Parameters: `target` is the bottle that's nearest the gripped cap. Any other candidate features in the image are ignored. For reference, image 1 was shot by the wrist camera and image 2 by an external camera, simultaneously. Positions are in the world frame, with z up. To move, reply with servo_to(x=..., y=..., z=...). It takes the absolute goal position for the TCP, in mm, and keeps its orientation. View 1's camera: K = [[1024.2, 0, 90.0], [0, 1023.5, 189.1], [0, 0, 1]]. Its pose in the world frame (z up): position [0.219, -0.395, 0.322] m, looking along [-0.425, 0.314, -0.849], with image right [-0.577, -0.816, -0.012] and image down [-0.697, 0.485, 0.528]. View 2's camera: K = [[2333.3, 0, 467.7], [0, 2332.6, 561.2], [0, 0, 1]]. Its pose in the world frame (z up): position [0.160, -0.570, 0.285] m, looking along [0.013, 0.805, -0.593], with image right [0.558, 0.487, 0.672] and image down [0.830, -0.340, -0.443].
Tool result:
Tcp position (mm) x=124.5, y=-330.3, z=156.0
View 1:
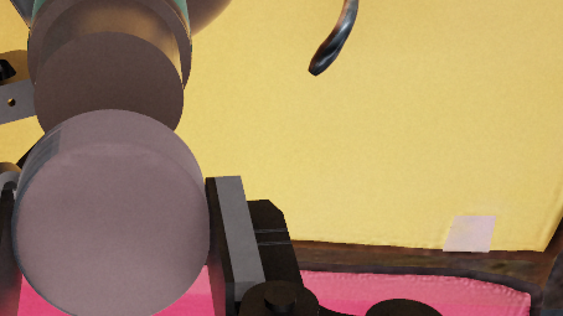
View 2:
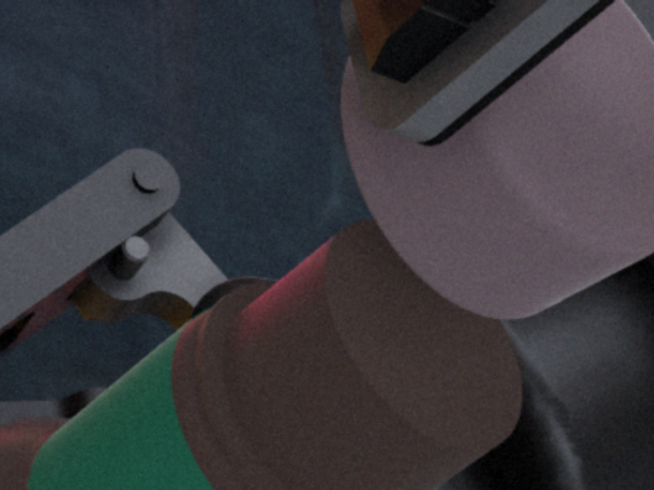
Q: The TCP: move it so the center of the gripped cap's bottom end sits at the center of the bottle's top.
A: servo_to(x=138.8, y=-339.6, z=144.8)
